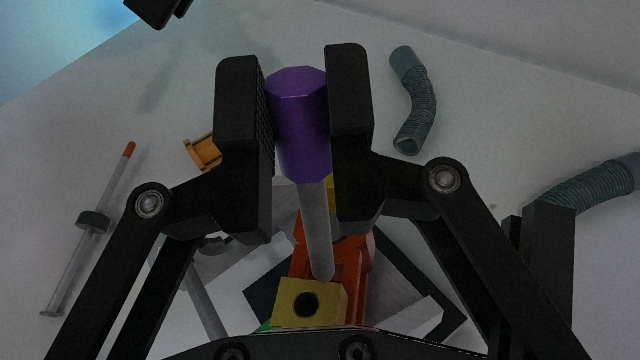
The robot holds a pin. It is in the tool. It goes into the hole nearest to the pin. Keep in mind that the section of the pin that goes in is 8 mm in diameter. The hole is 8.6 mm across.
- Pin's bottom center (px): (324, 276)
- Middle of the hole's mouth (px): (306, 304)
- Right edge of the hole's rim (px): (318, 303)
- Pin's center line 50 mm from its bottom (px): (308, 172)
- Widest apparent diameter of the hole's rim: 26 px
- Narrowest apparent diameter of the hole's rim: 23 px
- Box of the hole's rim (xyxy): [294, 292, 317, 317]
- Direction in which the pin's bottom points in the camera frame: [0.09, 0.72, 0.68]
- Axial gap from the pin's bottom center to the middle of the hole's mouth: 7 mm
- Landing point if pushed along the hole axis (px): (327, 283)

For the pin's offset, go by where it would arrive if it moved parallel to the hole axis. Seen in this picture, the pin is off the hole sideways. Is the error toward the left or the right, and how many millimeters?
Toward the right, 8 mm

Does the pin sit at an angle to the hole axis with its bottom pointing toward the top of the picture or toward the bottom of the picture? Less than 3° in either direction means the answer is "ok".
Down

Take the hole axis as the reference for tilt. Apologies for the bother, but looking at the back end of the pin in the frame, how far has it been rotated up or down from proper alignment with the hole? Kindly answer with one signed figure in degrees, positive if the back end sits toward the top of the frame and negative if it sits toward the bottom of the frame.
+10.8°

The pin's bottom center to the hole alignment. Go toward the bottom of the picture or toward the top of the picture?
Down

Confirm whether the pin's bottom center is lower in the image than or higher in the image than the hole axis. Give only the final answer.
Higher

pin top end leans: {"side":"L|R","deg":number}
{"side":"R","deg":6.8}
